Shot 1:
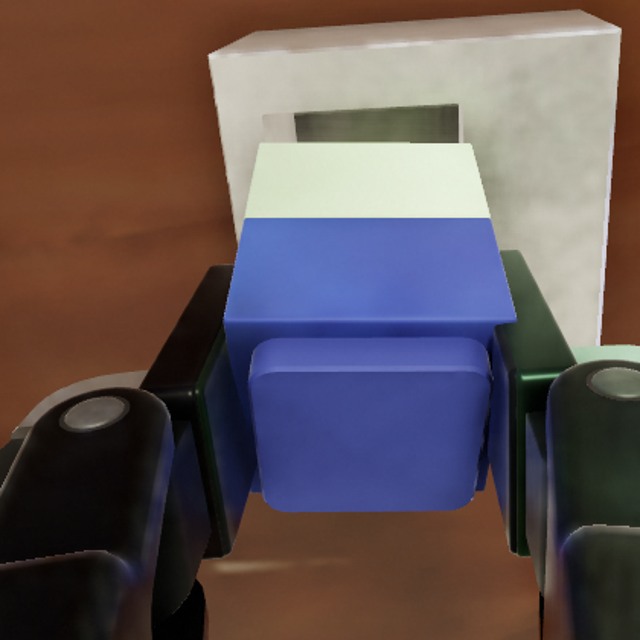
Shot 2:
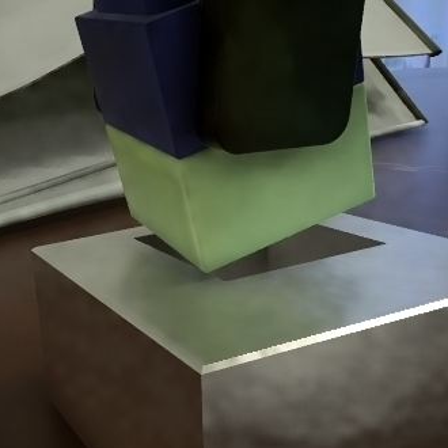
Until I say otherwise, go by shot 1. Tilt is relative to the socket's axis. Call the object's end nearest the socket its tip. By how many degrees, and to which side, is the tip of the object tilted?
9° to the left

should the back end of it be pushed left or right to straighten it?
left

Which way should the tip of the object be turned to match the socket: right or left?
Right

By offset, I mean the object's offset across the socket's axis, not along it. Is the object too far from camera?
Yes

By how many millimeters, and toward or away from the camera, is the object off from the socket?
1.8 mm away from the camera.

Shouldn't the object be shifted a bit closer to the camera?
Yes

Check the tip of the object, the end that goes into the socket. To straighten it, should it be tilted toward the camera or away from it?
Away from it

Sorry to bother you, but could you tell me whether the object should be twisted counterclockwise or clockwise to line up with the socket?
Counterclockwise
